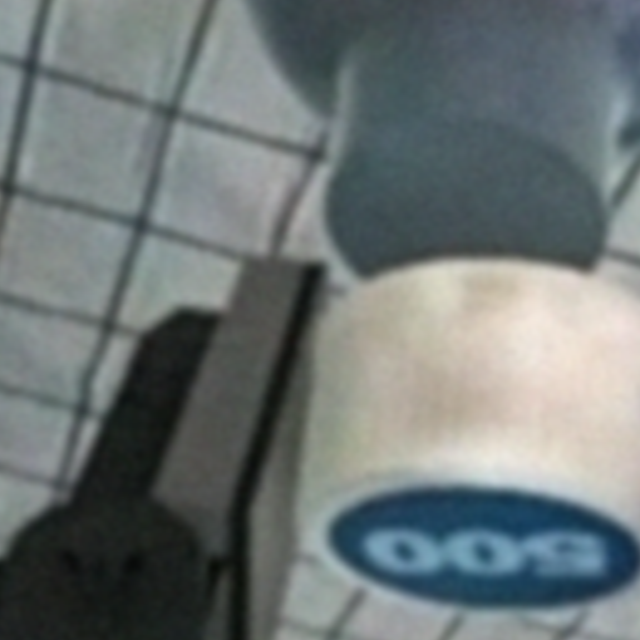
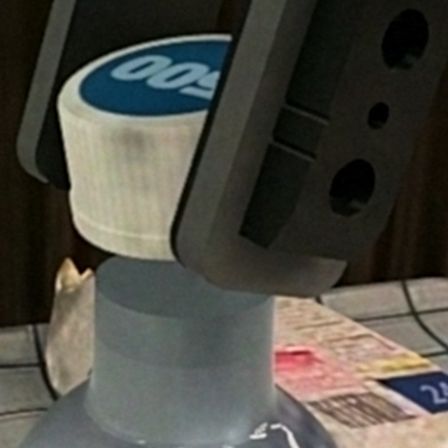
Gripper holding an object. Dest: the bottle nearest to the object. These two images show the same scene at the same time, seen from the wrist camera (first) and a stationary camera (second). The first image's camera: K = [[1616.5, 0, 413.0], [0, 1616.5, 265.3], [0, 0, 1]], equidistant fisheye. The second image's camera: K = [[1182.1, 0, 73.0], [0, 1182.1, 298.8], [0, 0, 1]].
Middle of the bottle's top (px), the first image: (465,224)
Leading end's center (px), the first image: (502,362)
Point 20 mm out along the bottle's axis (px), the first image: (444,405)
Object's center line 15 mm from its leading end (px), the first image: (488,529)
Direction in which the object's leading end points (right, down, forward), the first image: [0.10, -0.84, 0.54]
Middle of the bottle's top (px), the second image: (185,278)
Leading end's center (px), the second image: (193,200)
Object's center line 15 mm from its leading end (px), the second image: (180,91)
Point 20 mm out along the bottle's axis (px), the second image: (188,138)
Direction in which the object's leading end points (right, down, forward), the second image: [0.15, 0.85, 0.51]
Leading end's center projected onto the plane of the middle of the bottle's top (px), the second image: (190,293)
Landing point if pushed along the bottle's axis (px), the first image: (512,246)
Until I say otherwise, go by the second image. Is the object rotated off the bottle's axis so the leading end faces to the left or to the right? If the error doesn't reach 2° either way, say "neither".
Right
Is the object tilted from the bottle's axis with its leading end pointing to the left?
No
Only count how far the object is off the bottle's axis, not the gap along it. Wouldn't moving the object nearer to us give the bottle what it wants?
No
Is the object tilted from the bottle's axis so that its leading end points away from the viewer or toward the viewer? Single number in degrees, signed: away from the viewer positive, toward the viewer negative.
6
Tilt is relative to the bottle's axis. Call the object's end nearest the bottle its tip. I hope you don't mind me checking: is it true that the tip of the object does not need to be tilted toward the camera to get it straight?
No
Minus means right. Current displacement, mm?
-0.8 mm
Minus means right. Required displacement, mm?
0.8 mm
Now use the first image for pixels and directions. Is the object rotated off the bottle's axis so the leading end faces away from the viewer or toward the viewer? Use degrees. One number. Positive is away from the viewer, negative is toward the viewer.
-10
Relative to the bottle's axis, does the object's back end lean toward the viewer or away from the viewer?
Away
